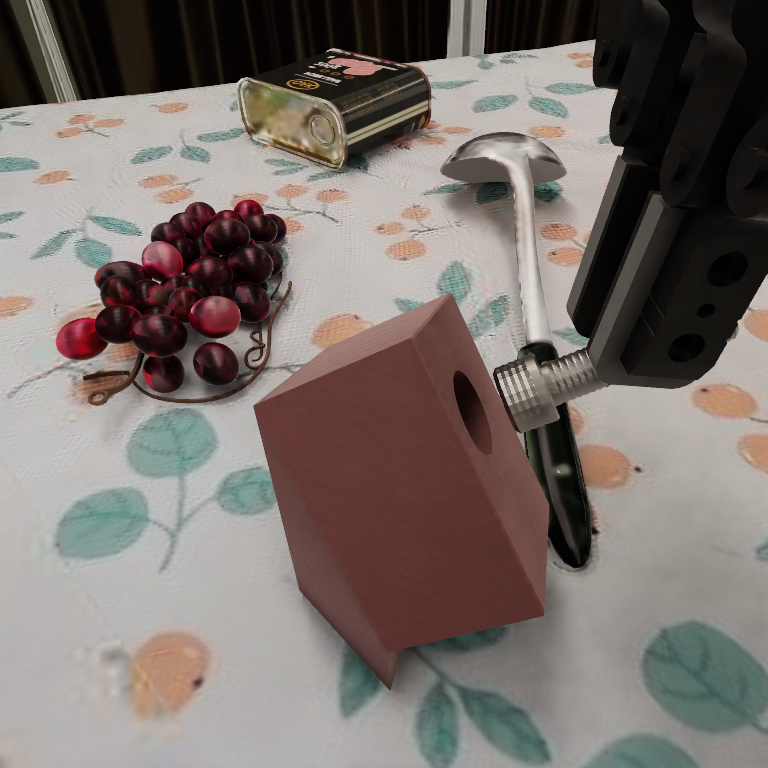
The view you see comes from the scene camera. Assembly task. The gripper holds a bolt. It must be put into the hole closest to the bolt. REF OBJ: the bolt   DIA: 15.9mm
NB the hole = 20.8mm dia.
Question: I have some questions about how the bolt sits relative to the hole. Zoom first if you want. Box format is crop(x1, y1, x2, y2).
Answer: crop(370, 340, 610, 580)
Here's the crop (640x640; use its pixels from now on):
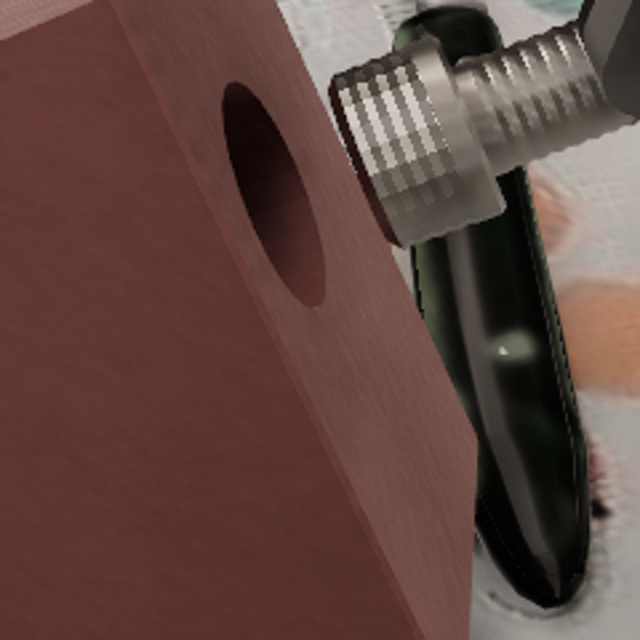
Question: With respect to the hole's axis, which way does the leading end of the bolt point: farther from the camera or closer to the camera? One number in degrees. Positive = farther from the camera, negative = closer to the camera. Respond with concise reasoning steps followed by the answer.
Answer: If it were straight, the bolt would be seen about 78° from end-on
It's seen about 86° from end-on
Its tail end leans 86 - 78 = 8° farther from the camera, so its leading end points closer to the camera
Final answer: -8
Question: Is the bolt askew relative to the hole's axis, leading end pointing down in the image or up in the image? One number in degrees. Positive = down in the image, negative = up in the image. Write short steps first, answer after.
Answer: Leading end at (358, 165)
10 mm back along its center line: (472, 121)
If it were straight, that would be at (471, 123)
The difference has a component of 1.6 px up in the image
At about 12.14 px/mm, that's 1.6 / 12.14 = 0.1 mm
Its tail end leans asin(0.1 / 10) = 1° that way, so its leading end points down in the image
Final answer: 1
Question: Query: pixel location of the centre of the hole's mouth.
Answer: (275, 193)
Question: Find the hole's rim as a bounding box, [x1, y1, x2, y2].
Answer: [221, 80, 326, 309]
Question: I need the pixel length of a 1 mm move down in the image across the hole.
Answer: 11.6
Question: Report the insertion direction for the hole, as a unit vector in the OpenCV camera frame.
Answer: [-0.86, 0.35, 0.36]
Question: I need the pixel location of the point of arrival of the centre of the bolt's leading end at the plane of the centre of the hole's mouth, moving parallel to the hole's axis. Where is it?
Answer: (274, 196)
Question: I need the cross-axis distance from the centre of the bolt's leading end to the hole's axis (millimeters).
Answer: 0.6
